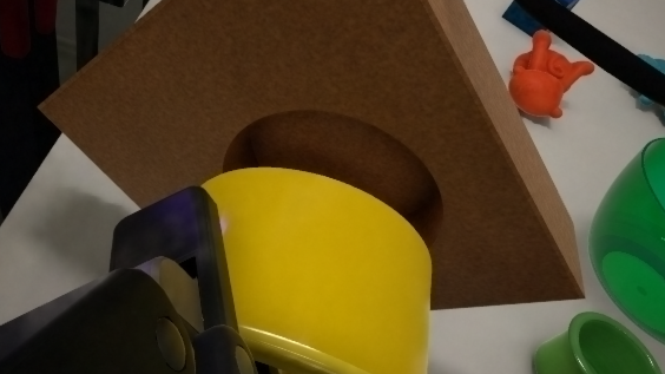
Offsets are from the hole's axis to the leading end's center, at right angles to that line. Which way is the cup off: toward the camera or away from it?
Toward the camera, 11 mm.
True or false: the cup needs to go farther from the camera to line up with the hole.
True
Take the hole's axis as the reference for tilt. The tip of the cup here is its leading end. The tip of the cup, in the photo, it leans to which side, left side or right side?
left
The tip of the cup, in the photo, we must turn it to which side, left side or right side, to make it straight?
right
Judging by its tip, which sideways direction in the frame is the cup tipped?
Left
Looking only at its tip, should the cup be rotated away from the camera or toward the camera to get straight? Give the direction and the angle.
Away from the camera, 6.7°
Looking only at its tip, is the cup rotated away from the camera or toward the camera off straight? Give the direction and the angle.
Toward the camera, 6.7°
